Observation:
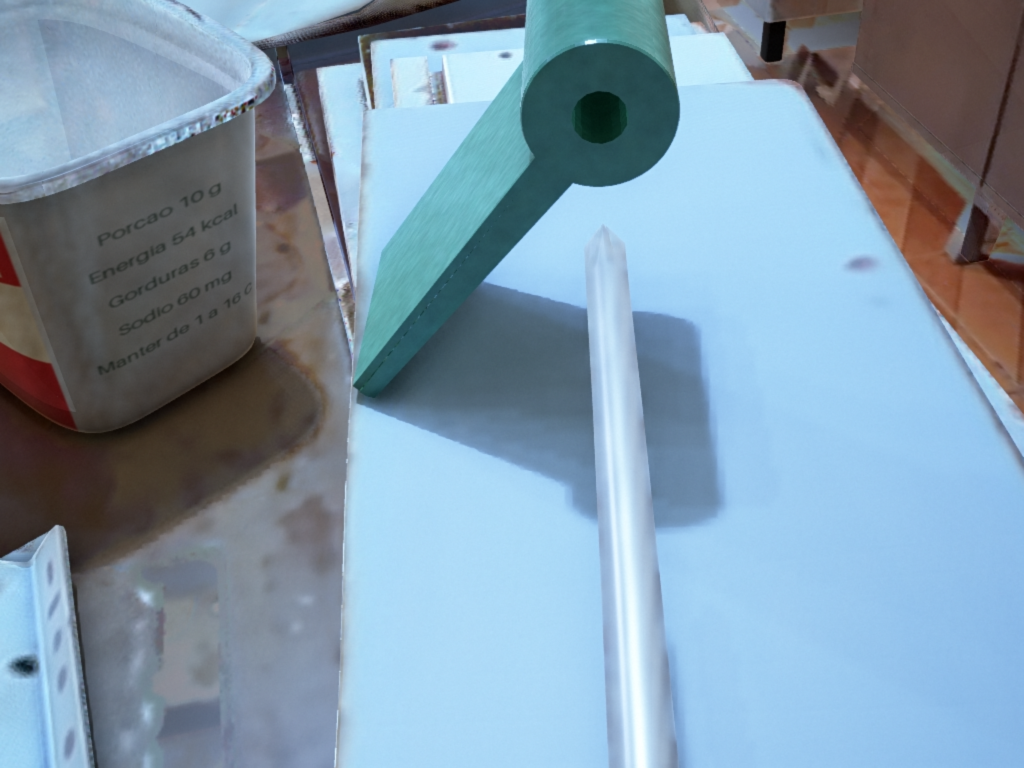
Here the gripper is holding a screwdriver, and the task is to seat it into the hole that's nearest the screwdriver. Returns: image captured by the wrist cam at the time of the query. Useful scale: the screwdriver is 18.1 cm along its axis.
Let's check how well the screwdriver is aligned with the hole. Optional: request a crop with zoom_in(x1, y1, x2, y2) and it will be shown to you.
zoom_in(410, 70, 820, 480)
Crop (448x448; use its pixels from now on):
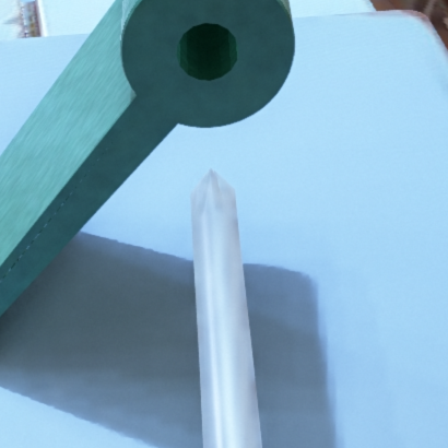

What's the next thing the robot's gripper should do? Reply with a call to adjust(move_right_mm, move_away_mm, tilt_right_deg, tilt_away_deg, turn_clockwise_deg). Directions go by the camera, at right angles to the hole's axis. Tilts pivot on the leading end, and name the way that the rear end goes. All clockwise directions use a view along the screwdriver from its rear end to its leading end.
adjust(0.3, -3.2, -1, 2, 0)

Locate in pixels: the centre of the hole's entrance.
[207, 52]

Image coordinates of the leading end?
[211, 171]

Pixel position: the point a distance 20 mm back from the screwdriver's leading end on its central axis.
[218, 269]

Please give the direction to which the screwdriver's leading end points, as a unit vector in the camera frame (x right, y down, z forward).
[0.03, -0.60, 0.80]

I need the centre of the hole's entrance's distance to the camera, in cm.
16.6 cm

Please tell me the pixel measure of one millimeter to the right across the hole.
8.1

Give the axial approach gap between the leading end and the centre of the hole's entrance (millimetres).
22.6 mm

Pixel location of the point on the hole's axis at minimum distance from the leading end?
[212, 146]

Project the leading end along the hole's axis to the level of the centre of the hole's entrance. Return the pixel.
[206, 75]
